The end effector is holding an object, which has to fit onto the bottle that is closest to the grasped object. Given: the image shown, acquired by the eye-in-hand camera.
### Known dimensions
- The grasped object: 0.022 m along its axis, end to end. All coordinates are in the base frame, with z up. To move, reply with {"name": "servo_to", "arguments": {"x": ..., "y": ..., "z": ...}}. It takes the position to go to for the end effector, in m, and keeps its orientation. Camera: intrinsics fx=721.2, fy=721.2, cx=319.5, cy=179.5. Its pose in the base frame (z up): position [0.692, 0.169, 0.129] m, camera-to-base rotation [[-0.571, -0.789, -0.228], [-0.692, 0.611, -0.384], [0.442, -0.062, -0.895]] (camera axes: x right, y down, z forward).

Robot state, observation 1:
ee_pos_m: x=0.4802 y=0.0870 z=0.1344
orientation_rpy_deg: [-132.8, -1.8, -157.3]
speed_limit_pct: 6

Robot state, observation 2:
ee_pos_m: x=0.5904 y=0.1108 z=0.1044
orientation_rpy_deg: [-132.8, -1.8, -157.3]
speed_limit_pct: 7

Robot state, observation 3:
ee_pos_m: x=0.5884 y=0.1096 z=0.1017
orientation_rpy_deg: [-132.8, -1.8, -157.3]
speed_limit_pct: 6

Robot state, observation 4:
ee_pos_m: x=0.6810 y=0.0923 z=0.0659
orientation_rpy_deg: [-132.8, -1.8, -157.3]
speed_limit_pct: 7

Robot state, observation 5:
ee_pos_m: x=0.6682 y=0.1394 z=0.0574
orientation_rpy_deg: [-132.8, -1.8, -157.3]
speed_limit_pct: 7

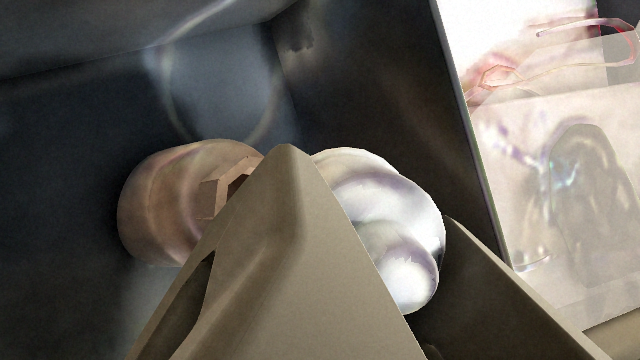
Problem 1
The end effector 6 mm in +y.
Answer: {"name": "servo_to", "arguments": {"x": 0.6682, "y": 0.1454, "z": 0.0574}}
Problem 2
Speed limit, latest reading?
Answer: 7%
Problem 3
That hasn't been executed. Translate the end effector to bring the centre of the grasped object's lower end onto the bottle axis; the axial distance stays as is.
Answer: {"name": "servo_to", "arguments": {"x": 0.6724, "y": 0.1407, "z": 0.0574}}
